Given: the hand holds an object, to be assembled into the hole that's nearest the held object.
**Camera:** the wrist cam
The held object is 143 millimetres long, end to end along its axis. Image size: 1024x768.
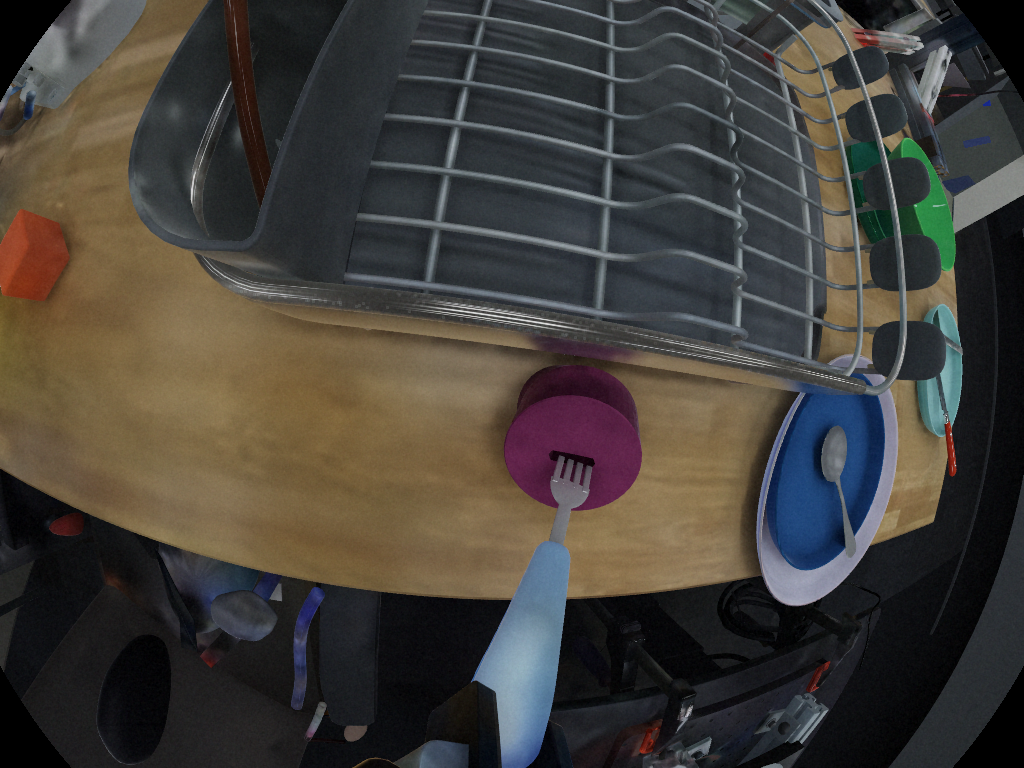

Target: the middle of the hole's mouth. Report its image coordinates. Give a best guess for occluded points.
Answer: [571, 459]

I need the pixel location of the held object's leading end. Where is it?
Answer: [575, 461]

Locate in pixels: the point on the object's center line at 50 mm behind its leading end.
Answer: [558, 536]

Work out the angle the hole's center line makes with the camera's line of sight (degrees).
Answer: 35 deg

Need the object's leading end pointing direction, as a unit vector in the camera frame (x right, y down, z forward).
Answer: [0.26, -0.44, 0.86]

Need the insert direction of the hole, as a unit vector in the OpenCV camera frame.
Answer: [0.22, -0.40, 0.89]

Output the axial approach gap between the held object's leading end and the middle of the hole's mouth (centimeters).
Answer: 0.1 cm

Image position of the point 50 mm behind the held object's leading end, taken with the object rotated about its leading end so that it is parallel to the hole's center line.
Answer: [564, 533]

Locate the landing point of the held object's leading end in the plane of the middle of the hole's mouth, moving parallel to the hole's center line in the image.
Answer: [575, 460]

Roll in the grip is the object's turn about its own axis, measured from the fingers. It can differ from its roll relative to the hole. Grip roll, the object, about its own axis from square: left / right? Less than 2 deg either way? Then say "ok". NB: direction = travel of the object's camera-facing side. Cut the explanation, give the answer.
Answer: left

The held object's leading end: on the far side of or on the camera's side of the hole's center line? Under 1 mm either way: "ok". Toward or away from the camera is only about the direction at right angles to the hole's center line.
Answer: ok

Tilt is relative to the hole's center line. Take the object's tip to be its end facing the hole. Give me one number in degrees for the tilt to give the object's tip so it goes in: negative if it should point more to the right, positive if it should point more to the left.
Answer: +2°

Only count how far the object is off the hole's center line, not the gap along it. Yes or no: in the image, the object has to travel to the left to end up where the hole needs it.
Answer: Yes

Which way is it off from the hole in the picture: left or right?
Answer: Right

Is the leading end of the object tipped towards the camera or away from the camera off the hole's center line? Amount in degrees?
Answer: towards, 3 deg

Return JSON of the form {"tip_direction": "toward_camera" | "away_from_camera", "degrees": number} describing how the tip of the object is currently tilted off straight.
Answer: {"tip_direction": "toward_camera", "degrees": 3}

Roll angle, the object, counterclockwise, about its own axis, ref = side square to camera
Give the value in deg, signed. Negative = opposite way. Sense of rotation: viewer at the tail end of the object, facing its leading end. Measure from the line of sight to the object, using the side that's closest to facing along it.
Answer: -10
